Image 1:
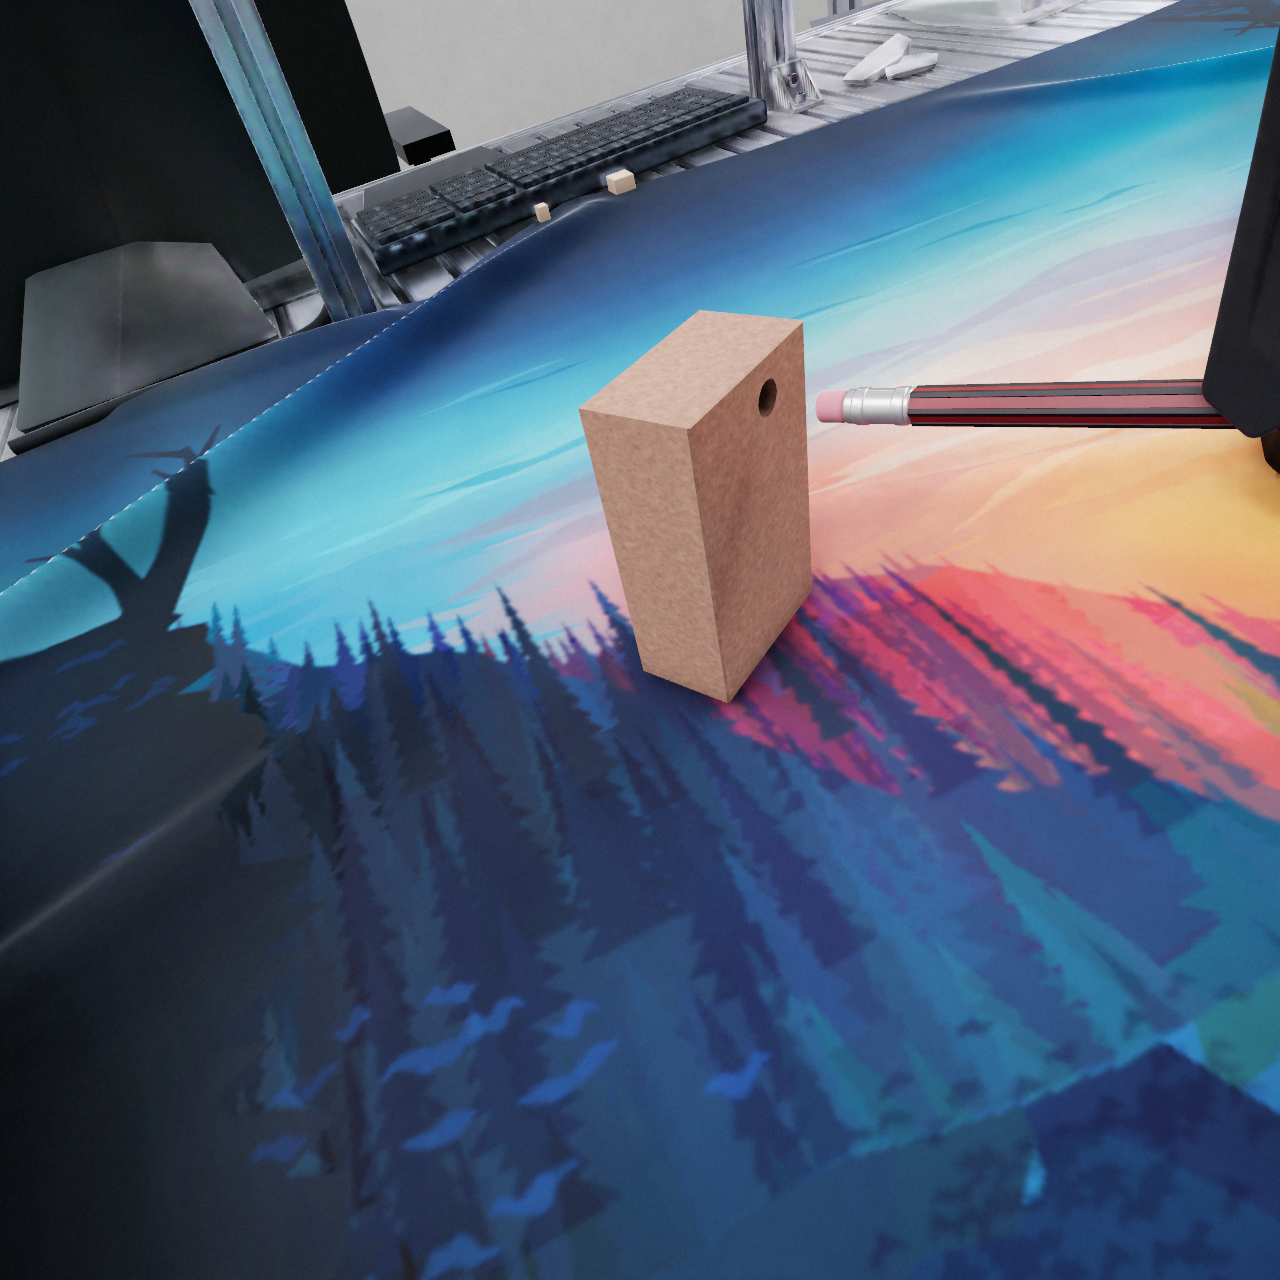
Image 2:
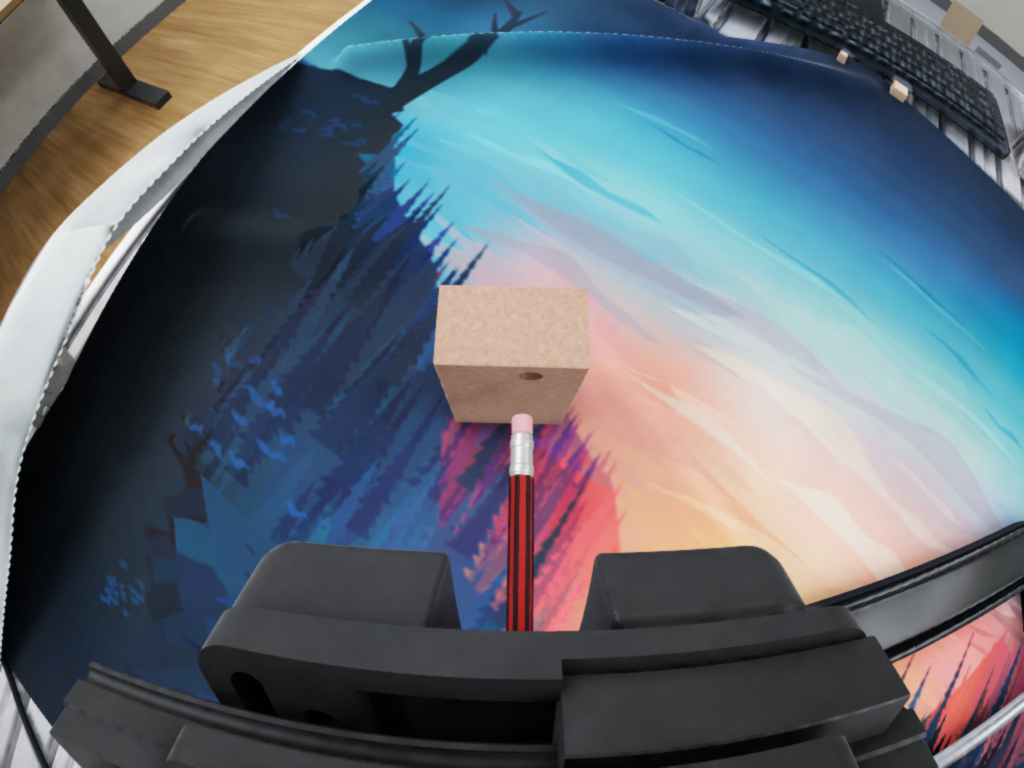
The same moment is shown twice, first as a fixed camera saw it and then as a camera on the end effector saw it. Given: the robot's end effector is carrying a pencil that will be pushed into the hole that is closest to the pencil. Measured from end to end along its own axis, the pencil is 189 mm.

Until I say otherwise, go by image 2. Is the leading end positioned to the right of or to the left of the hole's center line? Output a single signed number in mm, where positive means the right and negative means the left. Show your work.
Leading end at (522, 416), hole at (530, 376)
Gap along the axis ≈ 15.4 mm
Pushed straight in, it lands at (522, 374)
Its miss has a component of 7.3 px to the left
Scale that way ≈ 2.79 px/mm
Offset = 7.3 / 2.79 = 2.6 mm
Answer: -2.6
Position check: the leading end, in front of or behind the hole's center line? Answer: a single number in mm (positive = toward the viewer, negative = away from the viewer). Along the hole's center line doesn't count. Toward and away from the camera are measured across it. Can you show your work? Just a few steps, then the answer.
Image 2: leading end at (522, 416), hole at (530, 376)
Image 1: leading end at (821, 406), hole at (767, 398)
Let g be the gap along the axis, d the offset away from image 2's camera, and s the offset to the right in image 2
s ≈ -2.6 mm
In image 2 it looks 14.1 mm out along the axis: 0.95 g + 0.31 d = 14.1
In image 1 it looks 0.0 mm across the axis (down is positive): 0.83 d - 0.56 s = 0.0
Solving: g = 15.4 mm, d = -1.8 mm
Answer: 1.8
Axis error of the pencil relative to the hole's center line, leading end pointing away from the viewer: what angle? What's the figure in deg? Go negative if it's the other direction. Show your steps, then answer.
If it were straight, the pencil would be seen about 77° from end-on
It's seen about 67° from end-on
Its back end leans 77 - 67 = 10° toward the viewer, so its leading end points away from the viewer
Answer: 10
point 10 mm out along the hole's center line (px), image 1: (805, 404)
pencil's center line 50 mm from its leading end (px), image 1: (1057, 404)
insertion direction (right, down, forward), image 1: [-0.81, -0.29, 0.51]
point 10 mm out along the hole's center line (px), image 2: (529, 403)
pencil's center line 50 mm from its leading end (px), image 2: (520, 561)
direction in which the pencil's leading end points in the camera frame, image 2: [0.02, -0.90, 0.44]
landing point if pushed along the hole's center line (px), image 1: (762, 397)
